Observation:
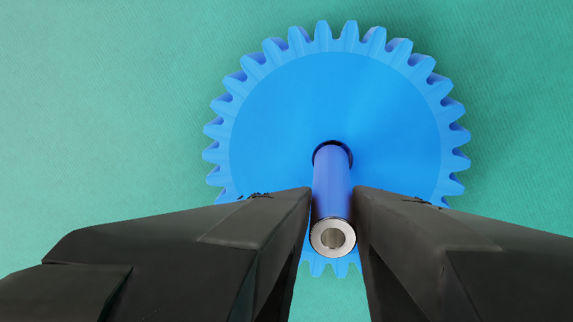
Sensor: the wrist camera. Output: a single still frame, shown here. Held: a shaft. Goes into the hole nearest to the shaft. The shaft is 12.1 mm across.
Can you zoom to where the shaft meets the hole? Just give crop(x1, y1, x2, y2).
crop(270, 130, 370, 230)
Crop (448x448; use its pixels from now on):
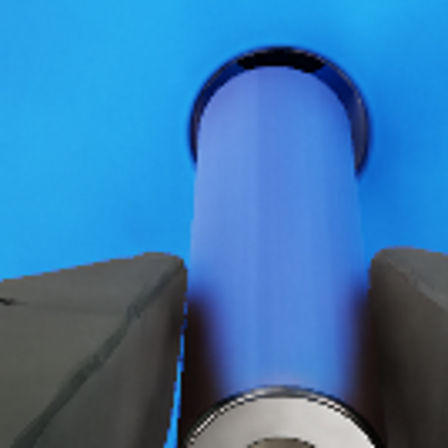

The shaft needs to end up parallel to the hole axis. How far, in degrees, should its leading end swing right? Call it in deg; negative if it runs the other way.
1

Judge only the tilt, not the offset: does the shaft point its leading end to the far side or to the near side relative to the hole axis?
near side

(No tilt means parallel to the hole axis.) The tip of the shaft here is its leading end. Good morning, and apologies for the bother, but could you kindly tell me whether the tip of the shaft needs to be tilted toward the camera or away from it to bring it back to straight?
Away

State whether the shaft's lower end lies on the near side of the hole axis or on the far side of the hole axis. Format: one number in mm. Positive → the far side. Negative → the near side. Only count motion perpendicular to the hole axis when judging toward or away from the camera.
0

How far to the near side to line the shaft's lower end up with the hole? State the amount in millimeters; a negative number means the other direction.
0

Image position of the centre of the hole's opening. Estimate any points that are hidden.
(279, 134)

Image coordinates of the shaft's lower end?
(274, 135)

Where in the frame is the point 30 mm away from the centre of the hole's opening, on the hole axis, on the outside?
(276, 255)

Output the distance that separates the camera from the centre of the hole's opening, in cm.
16.2 cm

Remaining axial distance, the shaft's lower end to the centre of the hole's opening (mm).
2 mm

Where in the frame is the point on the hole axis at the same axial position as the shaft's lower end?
(279, 140)

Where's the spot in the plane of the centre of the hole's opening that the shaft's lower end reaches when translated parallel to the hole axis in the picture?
(274, 129)
